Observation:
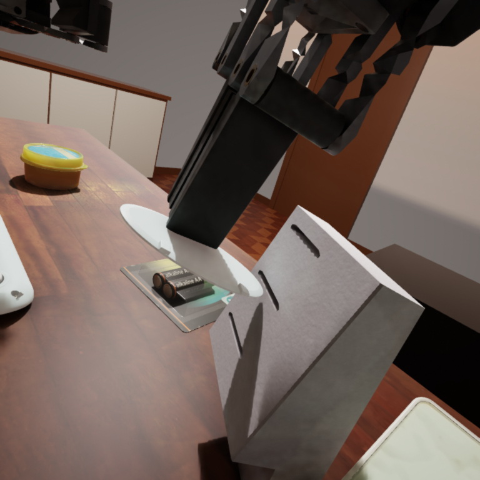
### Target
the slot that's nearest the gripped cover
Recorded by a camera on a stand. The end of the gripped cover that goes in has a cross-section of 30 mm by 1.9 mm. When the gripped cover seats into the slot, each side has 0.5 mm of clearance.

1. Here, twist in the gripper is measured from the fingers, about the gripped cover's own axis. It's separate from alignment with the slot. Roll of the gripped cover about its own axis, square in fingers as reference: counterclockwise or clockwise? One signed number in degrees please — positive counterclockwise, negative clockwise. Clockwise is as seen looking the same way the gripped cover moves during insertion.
+5.6

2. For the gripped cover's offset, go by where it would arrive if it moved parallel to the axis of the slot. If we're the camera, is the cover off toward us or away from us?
away from us

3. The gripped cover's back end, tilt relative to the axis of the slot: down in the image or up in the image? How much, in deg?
up, 4.0°

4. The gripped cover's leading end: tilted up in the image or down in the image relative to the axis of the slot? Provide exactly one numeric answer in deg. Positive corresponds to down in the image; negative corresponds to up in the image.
+4.0

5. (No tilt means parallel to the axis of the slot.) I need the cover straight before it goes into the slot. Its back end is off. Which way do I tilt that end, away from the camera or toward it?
Away from the camera.

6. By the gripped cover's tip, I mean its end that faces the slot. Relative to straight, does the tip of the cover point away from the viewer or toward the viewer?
away
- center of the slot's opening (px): (268, 288)
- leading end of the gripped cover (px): (261, 287)
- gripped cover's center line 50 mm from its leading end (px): (165, 233)
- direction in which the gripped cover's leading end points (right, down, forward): [0.76, 0.48, 0.44]
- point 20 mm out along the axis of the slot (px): (230, 271)
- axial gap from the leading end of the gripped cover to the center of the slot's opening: 2 mm
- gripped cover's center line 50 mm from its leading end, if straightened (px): (159, 241)
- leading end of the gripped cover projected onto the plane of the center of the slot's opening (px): (264, 289)
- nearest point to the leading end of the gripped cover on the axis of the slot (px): (264, 286)
